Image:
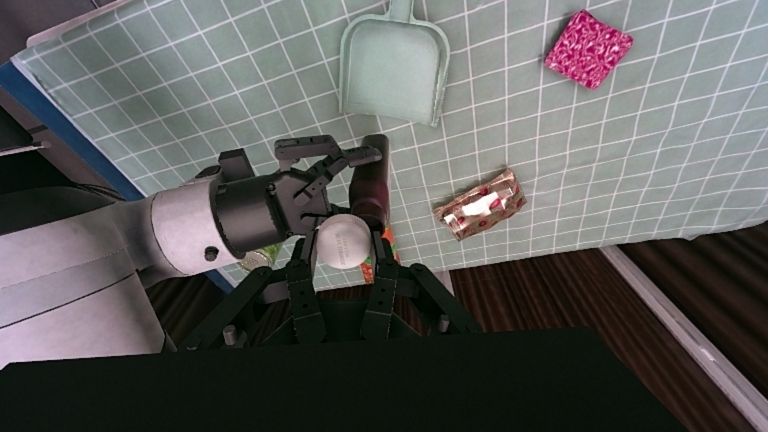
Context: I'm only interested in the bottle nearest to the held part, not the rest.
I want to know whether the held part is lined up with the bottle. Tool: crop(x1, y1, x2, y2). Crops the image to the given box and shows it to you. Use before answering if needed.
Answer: crop(260, 150, 420, 310)
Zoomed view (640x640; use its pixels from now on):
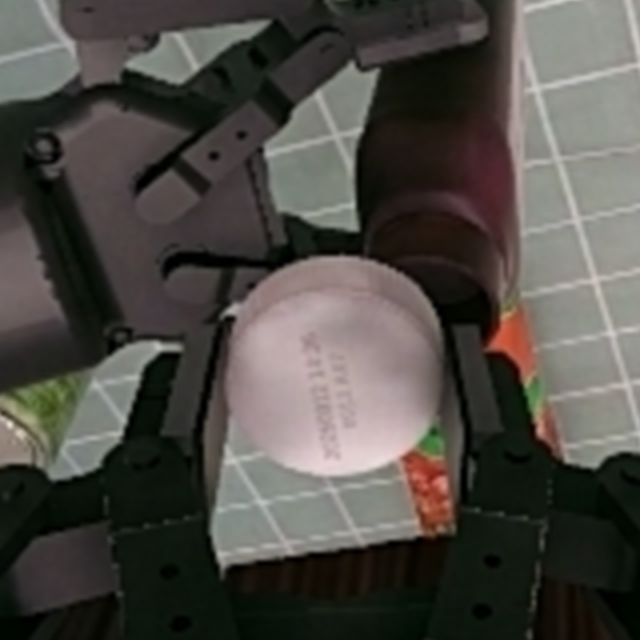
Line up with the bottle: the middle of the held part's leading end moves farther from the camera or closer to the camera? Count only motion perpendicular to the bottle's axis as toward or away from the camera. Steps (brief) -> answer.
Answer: Leading end at (338, 347), bottle at (427, 314)
Gap along the axis ≈ 33.6 mm
Pushed straight on, it lands at (359, 245)
Its miss has a component of 57.0 px closer to the camera
Scale that way ≈ 3.36 px/mm
Offset = 57.0 / 3.36 = 17.0 mm
=> farther
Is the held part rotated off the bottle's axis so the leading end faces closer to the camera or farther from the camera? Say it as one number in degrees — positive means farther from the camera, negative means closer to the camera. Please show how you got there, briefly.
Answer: If it were straight, the held part would be seen about 44° from end-on
It's seen about 32° from end-on
Its tail end leans 44 - 32 = 12° closer to the camera, so its leading end points farther from the camera
=> 12
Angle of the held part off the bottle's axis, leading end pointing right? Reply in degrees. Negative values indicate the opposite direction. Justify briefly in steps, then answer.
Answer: Leading end at (338, 347)
10 mm back along its center line: (337, 375)
If it were straight, that would be at (330, 383)
The difference has a component of 5.8 px right
At about 5.29 px/mm, that's 5.8 / 5.29 = 1.1 mm
Its tail end leans asin(1.1 / 10) = 6° that way, so its leading end points left
=> -6
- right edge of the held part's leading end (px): (441, 357)
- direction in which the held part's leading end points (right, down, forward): [-0.12, -0.46, 0.88]
